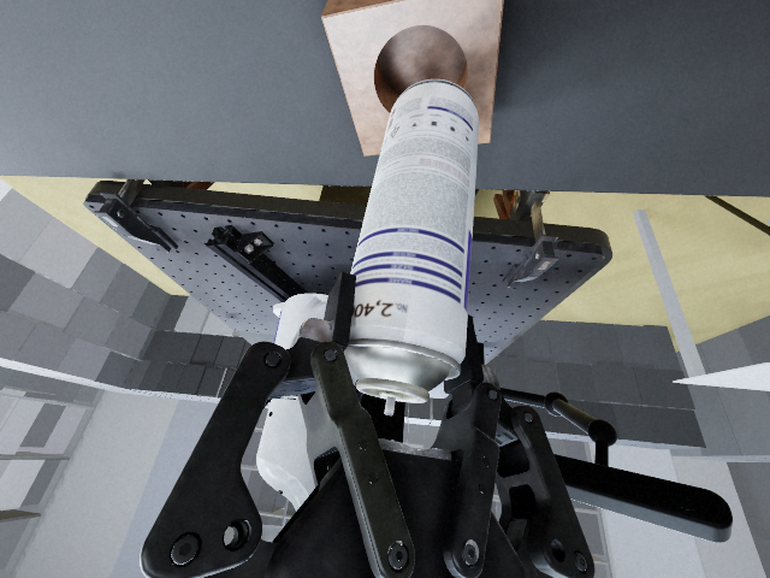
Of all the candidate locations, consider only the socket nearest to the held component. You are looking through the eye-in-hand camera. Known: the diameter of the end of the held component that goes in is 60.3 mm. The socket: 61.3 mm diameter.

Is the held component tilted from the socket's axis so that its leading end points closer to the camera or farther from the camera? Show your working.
If it were straight, the held component would be seen about 34° from end-on
It's seen about 36° from end-on
Its rear end leans 36 - 34 = 2° farther from the camera, so its leading end points closer to the camera
=> closer
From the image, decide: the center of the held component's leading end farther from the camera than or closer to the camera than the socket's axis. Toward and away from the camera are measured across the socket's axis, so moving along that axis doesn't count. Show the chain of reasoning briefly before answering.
Leading end at [433, 122], socket at [419, 81]
Gap along the axis ≈ 16.2 mm
Pushed straight in, it lands at [434, 108]
Its miss has a component of 27.0 px farther from the camera
Scale that way ≈ 1.48 px/mm
Offset = 27.0 / 1.48 = 18.2 mm
=> farther
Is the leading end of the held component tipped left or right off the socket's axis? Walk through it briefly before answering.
Leading end at [433, 122]
50 mm back along its center line: [425, 176]
If it were straight, that would be at [430, 174]
The difference has a component of 5.6 px left
At about 1.64 px/mm, that's 5.6 / 1.64 = 3.4 mm
Its rear end leans asin(3.4 / 50) = 4° that way, so its leading end points right
=> right
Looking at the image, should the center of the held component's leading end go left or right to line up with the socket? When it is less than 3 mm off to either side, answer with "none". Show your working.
Leading end at [433, 122], socket at [419, 81]
Gap along the axis ≈ 16.2 mm
Pushed straight in, it lands at [434, 108]
Its miss has a component of 16.2 px right
Scale that way ≈ 1.47 px/mm
Offset = 16.2 / 1.47 = 11.0 mm
=> left
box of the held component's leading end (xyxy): [391, 78, 477, 157]
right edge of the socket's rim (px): [466, 81]
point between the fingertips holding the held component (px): [401, 297]
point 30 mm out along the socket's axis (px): [417, 109]
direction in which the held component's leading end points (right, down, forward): [0.17, -0.89, 0.43]
